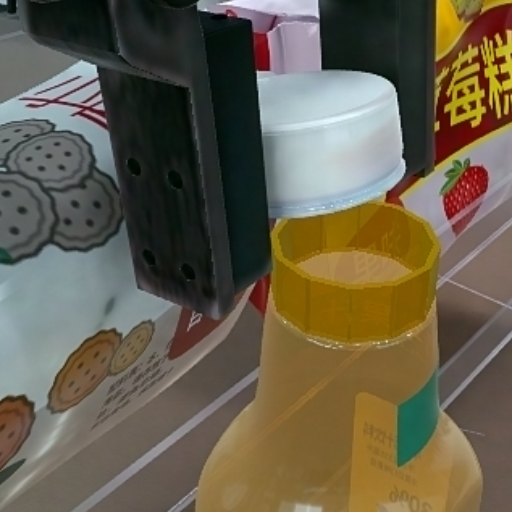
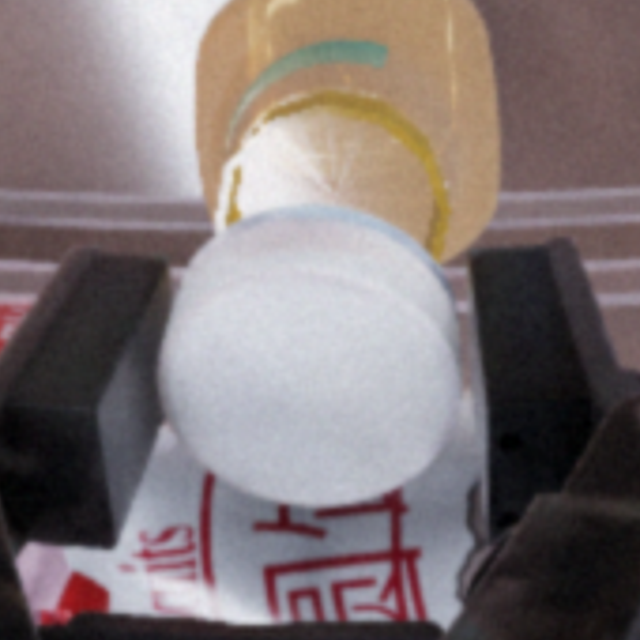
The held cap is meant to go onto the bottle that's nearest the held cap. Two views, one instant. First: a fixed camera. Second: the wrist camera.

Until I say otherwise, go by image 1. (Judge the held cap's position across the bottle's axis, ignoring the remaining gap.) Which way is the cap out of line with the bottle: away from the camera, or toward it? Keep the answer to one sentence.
It is out of line away from the camera.

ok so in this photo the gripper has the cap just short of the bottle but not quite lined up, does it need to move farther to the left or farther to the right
farther to the right

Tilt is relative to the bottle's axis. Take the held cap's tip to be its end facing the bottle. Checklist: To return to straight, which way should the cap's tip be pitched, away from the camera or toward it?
The tip should be pitched 8° away from the camera.

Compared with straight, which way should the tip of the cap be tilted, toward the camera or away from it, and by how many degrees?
Away from the camera, 8°

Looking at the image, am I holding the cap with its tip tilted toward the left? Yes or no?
No

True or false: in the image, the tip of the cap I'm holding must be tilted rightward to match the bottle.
False

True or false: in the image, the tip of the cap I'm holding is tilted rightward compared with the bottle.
True
